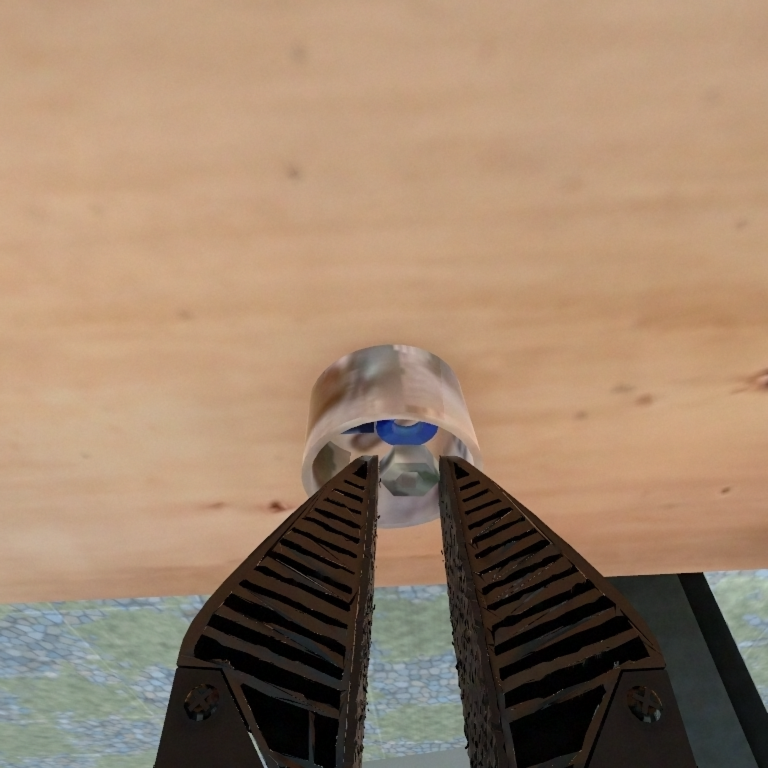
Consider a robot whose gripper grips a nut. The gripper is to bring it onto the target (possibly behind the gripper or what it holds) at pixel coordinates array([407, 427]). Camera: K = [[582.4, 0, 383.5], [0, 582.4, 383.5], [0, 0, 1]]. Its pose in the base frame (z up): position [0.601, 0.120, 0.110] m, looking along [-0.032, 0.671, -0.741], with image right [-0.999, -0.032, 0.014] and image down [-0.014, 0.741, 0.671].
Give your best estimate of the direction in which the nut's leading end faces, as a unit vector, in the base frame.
[-0.02, 0.01, -1.00]
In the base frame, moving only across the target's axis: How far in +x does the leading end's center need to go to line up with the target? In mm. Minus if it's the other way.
-1
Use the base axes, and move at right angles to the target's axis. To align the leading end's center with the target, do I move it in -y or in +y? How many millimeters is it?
+y, 9 mm
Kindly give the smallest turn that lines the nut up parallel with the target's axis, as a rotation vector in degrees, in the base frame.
[0, -1, 0]
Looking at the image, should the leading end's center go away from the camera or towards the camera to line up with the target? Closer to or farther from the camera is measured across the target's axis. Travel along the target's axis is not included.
away
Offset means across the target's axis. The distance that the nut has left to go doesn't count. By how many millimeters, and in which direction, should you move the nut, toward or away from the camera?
9 mm away from the camera
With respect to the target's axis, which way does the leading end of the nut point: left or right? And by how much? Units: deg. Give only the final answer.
right, 0.8 deg
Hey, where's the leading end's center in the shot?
(408, 462)
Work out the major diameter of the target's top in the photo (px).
62 px
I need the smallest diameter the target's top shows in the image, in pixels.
43 px
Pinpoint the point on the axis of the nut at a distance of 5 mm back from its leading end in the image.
(409, 480)
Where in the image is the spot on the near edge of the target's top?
(405, 404)
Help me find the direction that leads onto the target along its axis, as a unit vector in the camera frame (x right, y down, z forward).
[-0.01, -0.67, 0.74]
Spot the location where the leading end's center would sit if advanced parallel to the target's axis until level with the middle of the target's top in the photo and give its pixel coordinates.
(405, 401)
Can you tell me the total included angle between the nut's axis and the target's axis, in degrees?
1.0 deg
